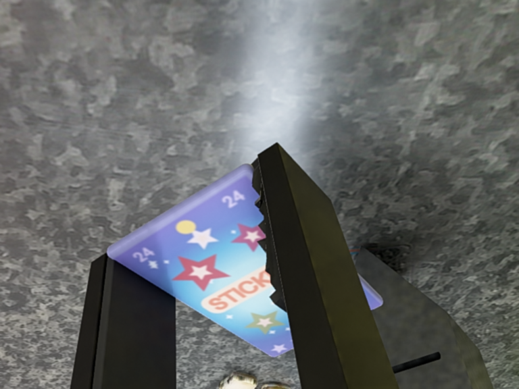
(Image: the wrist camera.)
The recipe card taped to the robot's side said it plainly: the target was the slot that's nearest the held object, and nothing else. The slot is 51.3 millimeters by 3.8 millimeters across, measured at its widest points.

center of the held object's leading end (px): (326, 330)
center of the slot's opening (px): (390, 371)
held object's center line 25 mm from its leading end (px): (290, 302)

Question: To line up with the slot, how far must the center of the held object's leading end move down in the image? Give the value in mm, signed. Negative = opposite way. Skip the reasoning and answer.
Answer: -13.9

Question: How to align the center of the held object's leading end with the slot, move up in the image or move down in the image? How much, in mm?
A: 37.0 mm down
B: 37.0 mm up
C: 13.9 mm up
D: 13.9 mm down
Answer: C

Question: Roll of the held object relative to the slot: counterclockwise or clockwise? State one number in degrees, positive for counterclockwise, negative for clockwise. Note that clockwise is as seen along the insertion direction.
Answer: 5

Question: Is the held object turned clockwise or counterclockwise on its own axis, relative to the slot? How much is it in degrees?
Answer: 5° counterclockwise

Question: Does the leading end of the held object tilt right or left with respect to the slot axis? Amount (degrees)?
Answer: 1° right

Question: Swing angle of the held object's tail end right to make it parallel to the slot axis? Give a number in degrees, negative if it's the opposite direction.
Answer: 1
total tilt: 1°
